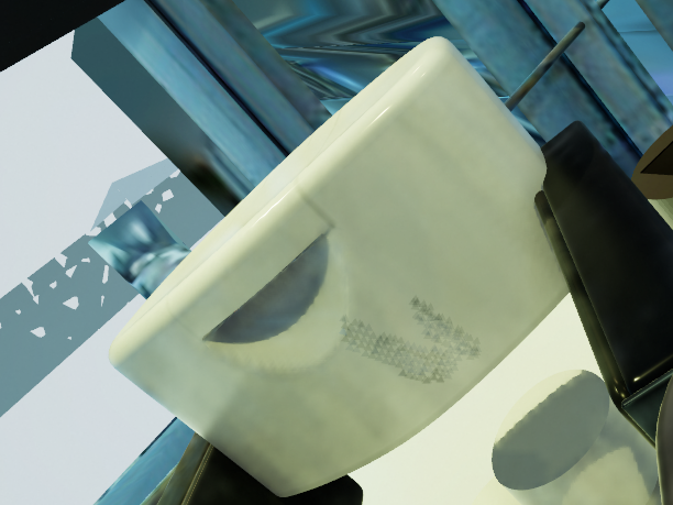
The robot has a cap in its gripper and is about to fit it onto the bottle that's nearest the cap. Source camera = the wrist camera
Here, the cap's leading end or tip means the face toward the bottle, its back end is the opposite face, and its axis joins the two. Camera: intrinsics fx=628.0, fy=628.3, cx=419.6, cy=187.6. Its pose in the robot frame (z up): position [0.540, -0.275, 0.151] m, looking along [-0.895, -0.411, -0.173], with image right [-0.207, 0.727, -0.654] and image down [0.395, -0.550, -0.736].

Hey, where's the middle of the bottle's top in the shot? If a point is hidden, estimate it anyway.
(546, 424)
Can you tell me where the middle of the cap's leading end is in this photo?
(422, 337)
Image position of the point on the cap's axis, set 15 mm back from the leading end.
(326, 244)
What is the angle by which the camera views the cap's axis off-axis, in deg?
67
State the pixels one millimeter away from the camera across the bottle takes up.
4.6
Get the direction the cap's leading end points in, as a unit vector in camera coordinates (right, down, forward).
[0.67, 0.70, 0.24]
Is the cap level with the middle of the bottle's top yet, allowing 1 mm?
No
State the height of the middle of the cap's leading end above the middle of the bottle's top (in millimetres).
21.6
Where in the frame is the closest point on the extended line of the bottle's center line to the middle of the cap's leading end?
(434, 303)
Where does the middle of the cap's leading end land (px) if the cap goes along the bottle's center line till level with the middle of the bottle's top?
(544, 466)
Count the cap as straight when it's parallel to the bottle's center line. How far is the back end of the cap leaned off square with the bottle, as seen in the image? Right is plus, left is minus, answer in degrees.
-3°
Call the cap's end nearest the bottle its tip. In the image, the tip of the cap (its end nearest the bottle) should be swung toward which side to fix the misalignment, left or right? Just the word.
left
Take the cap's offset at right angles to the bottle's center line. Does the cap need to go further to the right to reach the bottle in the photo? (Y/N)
Y
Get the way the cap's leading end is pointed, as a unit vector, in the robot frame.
[-0.08, 0.01, -1.00]
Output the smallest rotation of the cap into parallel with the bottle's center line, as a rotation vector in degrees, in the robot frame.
[0, -4, 0]
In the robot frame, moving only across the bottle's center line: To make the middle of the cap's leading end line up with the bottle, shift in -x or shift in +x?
-x
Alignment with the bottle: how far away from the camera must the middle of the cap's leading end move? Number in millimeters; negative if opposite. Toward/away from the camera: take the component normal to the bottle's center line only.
+5.6
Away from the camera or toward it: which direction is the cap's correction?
Away from the camera.
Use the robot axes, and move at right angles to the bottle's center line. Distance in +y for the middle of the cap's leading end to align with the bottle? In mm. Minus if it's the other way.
0.0
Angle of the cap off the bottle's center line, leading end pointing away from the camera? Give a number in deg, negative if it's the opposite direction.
+3
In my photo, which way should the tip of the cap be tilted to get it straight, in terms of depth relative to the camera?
Toward the camera
